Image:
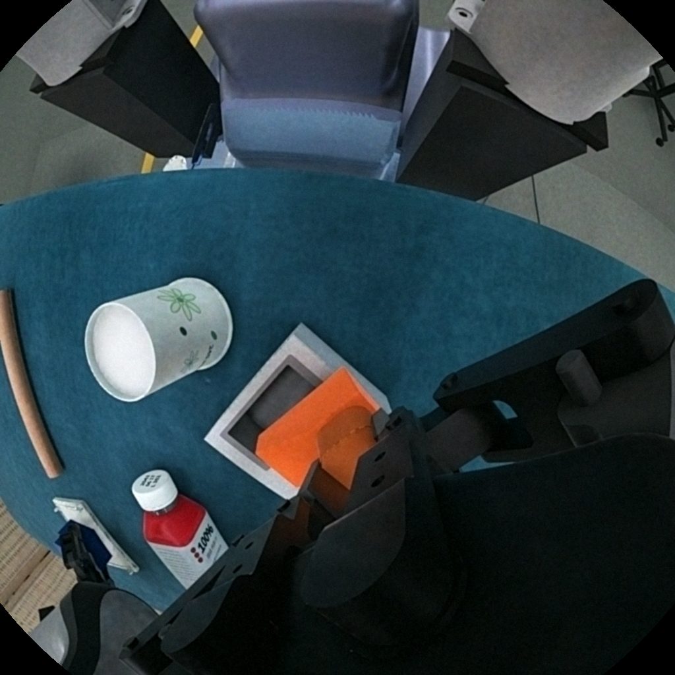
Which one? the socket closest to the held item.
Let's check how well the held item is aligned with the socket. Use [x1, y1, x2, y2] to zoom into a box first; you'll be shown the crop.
[150, 240, 500, 590]
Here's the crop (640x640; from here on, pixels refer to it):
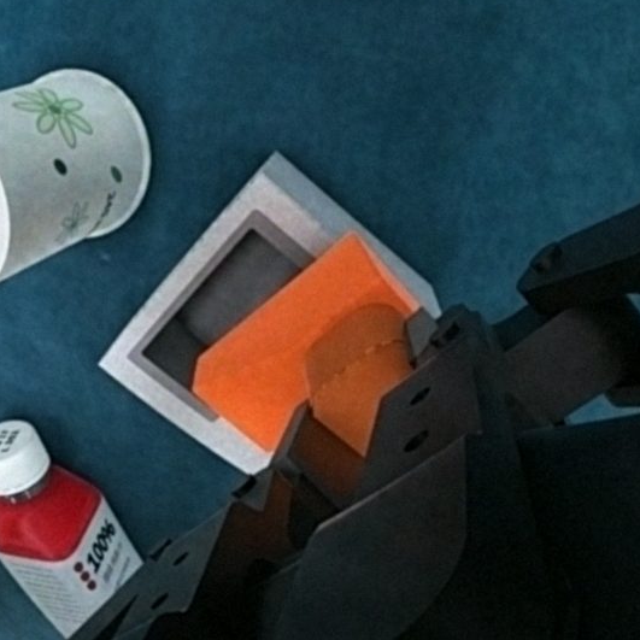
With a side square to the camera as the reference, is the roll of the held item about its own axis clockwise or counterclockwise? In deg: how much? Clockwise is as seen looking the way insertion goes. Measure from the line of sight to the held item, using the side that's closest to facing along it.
Counterclockwise, 31 degrees
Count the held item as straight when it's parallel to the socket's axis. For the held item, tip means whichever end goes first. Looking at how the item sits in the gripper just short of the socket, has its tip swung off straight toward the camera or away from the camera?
Its tip has swung 4° away from the camera.
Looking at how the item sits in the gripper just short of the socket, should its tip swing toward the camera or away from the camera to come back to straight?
Its tip should swing 4° toward the camera.
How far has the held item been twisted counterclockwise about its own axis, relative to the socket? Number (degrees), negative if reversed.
-8
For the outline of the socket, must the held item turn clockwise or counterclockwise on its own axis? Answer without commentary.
Counterclockwise
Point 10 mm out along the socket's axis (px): [224, 341]
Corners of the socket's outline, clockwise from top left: [251, 226], [334, 295], [214, 410], [139, 353]
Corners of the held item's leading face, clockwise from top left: [196, 359], [352, 229], [416, 302], [266, 420]
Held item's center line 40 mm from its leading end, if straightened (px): [296, 410]
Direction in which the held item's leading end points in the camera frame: [-0.15, -0.18, 0.97]
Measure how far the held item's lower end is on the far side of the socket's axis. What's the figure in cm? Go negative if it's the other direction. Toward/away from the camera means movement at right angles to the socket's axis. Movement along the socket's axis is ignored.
-1.44
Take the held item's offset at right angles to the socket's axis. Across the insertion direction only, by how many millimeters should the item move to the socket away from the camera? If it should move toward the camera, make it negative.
+14.4 mm
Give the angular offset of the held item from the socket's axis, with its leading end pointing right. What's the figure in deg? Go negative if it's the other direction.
-8
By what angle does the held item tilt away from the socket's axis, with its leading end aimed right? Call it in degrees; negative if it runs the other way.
-8
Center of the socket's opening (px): [230, 327]
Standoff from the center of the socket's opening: 1.48 cm
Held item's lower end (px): [306, 332]
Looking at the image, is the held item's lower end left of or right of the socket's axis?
Right
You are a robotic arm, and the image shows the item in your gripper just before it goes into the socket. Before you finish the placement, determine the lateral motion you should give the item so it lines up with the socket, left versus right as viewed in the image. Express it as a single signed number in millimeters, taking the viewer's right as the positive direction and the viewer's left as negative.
-24.2 mm
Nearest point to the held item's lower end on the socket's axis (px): [221, 349]
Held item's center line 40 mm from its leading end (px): [320, 405]
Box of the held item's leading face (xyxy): [196, 229, 416, 420]
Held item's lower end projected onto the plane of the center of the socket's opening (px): [309, 311]
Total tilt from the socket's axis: 9 degrees
